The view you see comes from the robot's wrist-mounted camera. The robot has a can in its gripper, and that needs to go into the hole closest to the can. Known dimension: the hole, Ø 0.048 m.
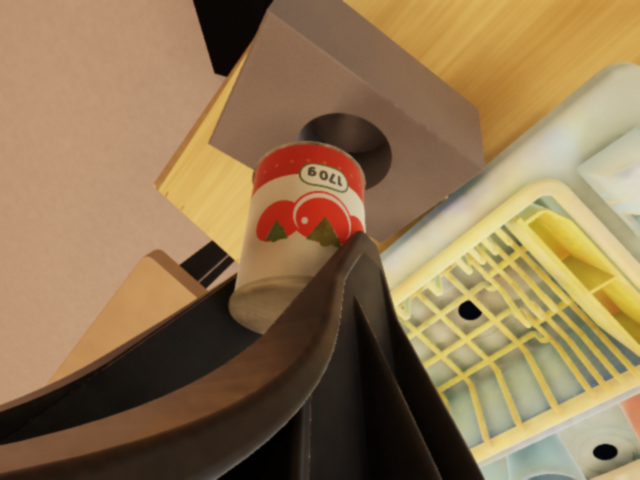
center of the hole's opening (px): [342, 156]
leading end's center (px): [308, 185]
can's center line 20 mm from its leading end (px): [306, 223]
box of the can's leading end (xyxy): [252, 141, 365, 220]
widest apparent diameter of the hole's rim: 98 px
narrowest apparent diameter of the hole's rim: 78 px
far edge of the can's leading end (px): [300, 219]
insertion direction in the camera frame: [0.20, -0.77, 0.61]
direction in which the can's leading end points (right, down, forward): [0.03, -0.82, 0.57]
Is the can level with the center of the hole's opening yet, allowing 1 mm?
no
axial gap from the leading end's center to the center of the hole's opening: 34.3 mm
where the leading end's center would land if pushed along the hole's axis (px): [324, 136]
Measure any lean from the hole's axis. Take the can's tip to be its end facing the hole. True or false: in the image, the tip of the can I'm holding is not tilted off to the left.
False
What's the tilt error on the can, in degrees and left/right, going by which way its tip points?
10° left
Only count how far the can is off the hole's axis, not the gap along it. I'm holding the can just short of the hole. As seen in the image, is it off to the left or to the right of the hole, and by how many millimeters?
To the left, 10.9 mm
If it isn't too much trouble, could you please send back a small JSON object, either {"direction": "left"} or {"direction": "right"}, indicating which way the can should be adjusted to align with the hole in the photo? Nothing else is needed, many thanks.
{"direction": "right"}
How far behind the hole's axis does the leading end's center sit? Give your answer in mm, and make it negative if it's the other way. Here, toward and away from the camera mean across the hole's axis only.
-8.7
